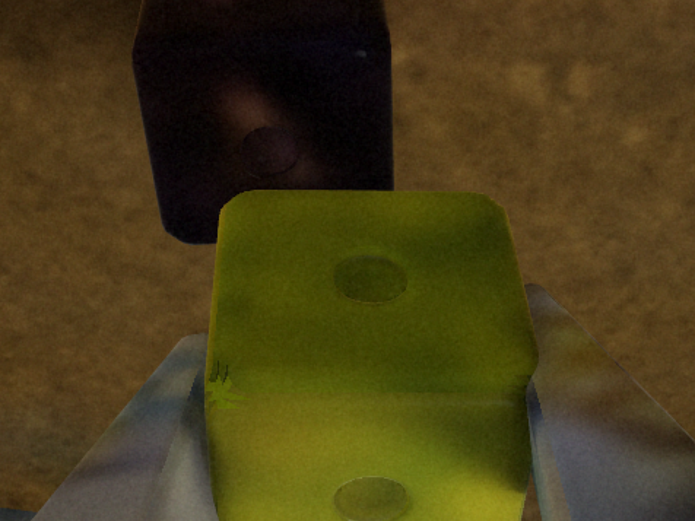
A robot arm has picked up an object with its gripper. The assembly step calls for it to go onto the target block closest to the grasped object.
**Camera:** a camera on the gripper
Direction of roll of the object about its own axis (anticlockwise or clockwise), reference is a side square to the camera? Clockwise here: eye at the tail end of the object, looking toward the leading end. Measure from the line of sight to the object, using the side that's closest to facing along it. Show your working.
Across its leading end, its midline runs from (228, 286) to (486, 287)
Square to the camera, that would run from (229, 294) to (487, 279)
So it's rolled about 5° clockwise
=> clockwise

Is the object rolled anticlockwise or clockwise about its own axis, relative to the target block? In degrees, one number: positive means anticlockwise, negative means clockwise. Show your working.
Across its leading end, its midline runs from (228, 286) to (486, 287)
Matched to the target block, that would run from (229, 294) to (487, 280)
So it's rolled about 4° clockwise
=> -4

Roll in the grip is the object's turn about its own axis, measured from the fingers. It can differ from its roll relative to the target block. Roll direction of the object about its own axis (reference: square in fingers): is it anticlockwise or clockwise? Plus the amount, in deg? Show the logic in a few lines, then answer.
Across its leading end, its midline runs from (228, 286) to (486, 287)
Square in the fingers, that would run from (232, 306) to (487, 267)
So it's rolled about 12° clockwise
=> clockwise, 12°

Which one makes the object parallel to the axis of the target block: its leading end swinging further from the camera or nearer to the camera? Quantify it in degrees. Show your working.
Leading end at (358, 287)
30 mm back along its center line: (368, 464)
If it were straight, that would be at (372, 463)
The difference has a component of 1.0 px further from the camera
At about 5.77 px/mm, that's 1.0 / 5.77 = 0.2 mm
Its tail end leans asin(0.2 / 30) = 0° that way
=> 0°

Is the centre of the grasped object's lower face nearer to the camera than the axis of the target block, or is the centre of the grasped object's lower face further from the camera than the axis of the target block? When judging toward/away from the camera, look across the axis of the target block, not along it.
further

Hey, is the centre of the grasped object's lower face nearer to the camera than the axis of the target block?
no

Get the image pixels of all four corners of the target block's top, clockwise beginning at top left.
(131, 55), (387, 39), (391, 238), (167, 251)

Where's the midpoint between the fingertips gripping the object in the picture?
(368, 366)

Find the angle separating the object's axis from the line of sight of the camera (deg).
42°

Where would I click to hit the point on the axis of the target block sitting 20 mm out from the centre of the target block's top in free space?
(268, 241)

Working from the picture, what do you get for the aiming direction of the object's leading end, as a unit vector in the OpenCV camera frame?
[-0.03, -0.64, 0.77]

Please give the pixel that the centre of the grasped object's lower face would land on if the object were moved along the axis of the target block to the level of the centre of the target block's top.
(351, 195)
